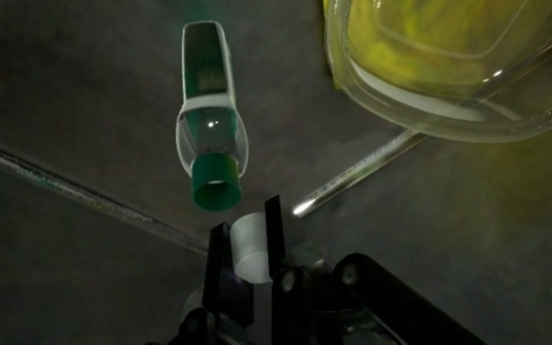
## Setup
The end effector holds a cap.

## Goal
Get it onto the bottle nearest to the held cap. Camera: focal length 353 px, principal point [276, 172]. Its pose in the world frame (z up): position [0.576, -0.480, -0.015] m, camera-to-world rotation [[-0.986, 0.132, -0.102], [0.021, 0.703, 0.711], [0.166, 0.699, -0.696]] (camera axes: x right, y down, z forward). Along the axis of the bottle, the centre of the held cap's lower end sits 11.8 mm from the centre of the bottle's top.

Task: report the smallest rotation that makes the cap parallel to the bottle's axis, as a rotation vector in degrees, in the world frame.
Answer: [-1, 0, 0]
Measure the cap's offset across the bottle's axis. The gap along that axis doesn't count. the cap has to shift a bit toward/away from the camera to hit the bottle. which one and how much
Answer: toward, 10.7 mm
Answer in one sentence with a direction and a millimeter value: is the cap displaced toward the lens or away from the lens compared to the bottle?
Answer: It is displaced 10.7 mm away from the lens.
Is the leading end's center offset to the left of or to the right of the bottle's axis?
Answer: right
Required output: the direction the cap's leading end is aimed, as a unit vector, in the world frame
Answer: [0.00, 0.02, -1.00]
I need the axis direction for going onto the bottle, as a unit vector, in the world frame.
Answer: [0.00, 0.00, -1.00]
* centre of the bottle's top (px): [216, 196]
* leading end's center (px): [257, 229]
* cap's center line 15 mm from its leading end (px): [262, 260]
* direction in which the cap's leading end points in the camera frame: [-0.17, -0.69, 0.71]
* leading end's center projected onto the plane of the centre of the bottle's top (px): [253, 208]
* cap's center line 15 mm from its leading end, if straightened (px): [262, 260]
